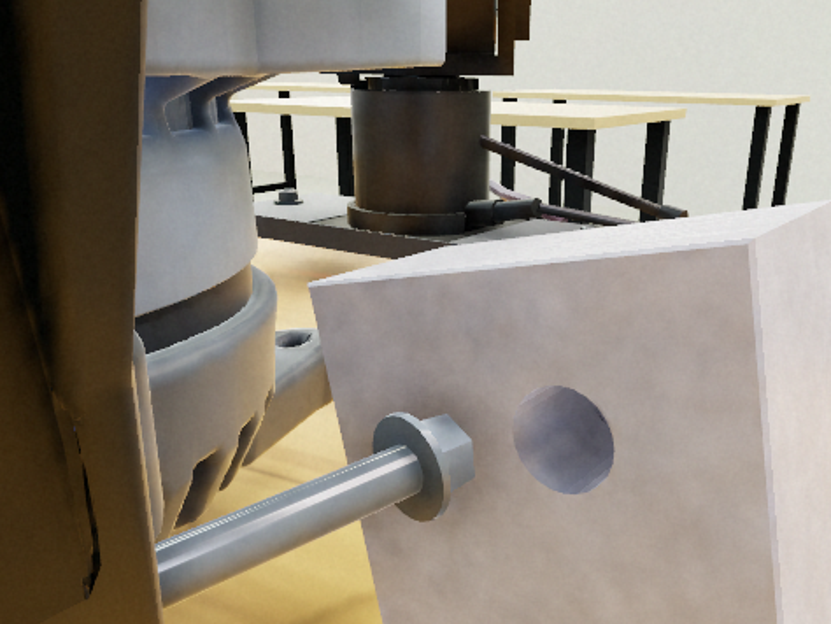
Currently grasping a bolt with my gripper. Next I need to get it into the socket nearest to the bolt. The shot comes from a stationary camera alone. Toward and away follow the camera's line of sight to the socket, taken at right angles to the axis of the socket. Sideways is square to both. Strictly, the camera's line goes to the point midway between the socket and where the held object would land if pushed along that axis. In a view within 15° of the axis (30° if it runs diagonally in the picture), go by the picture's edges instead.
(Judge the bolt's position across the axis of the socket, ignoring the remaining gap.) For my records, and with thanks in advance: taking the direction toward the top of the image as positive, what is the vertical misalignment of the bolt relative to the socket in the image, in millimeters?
+5.0 mm
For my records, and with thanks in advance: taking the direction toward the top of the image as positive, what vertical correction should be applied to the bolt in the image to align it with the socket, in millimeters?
-5.0 mm
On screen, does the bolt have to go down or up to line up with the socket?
Down
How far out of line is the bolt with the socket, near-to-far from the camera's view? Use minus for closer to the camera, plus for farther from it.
+4.4 mm
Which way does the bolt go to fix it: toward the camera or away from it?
Toward the camera, 4.4 mm.
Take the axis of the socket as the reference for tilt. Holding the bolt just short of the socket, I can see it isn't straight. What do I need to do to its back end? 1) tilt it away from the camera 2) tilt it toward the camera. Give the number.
2
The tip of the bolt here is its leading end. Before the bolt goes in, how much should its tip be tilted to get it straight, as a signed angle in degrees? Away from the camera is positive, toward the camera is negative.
+10.9°
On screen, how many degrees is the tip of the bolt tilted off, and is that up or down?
6.0°, down
